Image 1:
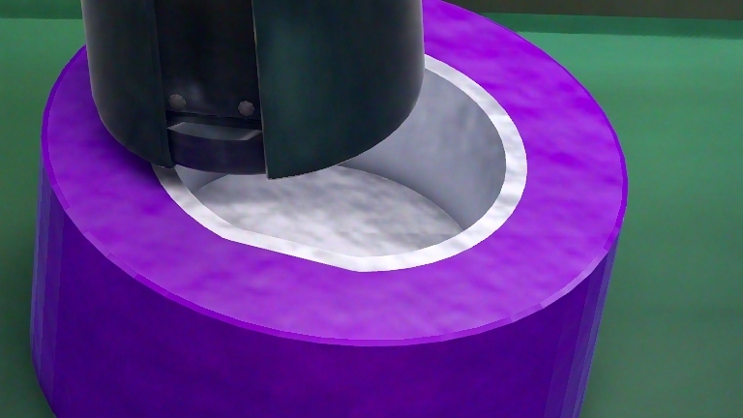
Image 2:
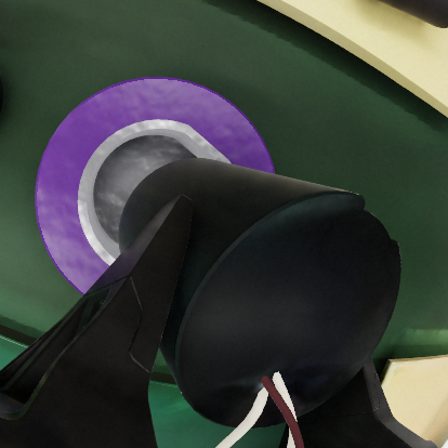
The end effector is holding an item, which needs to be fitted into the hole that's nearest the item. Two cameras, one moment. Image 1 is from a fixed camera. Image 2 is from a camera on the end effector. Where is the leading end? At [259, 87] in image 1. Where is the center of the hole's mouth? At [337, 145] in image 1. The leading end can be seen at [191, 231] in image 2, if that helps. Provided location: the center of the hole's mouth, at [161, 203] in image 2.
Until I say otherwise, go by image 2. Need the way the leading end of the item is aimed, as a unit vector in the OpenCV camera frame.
[-0.38, -0.05, 0.92]

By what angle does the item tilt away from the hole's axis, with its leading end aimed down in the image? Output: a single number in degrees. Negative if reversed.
-6

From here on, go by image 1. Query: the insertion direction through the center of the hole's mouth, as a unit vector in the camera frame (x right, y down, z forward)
[-0.12, 0.77, 0.63]

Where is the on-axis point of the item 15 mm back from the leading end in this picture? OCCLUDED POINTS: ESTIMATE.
[254, 33]

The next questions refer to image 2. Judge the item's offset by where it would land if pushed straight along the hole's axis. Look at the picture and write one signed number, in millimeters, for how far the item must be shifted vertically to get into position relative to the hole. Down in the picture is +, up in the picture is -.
-14.0 mm

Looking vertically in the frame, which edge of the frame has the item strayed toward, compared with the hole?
The bottom edge

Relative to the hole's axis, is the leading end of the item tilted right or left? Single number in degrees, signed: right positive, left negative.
-7

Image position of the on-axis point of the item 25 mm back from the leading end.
[209, 246]

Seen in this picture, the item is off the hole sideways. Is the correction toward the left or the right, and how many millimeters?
Toward the left, 14.7 mm

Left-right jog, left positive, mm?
14.7 mm

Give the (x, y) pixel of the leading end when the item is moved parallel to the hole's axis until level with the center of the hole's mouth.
[188, 227]

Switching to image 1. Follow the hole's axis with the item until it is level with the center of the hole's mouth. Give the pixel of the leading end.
[255, 122]

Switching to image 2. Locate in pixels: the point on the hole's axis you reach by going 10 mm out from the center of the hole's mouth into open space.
[163, 205]
